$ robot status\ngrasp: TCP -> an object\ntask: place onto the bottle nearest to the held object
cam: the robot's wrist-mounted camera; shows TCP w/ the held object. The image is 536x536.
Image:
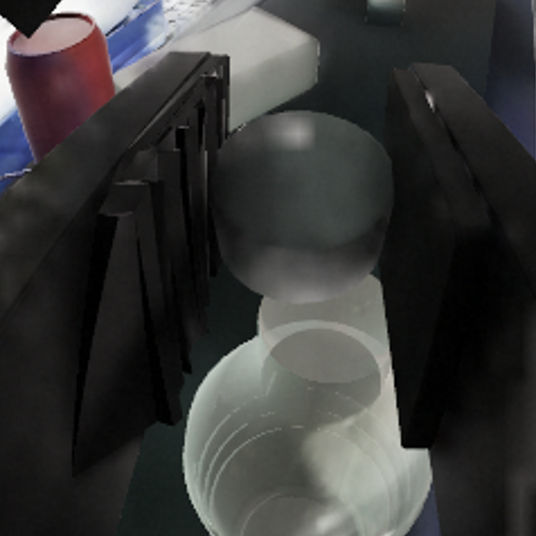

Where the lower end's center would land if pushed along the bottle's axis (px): (298, 267)
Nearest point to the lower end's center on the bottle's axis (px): (336, 285)
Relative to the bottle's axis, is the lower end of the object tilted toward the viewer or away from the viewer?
Away
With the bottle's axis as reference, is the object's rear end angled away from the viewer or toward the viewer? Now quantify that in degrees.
Toward, 7°
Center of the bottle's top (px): (331, 318)
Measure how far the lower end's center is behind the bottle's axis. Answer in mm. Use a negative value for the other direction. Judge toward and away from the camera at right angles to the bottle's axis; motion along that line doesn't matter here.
+9.1
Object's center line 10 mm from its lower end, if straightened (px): (303, 183)
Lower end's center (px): (300, 232)
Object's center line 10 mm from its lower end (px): (301, 190)
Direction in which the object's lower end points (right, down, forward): [-0.04, 0.63, 0.78]
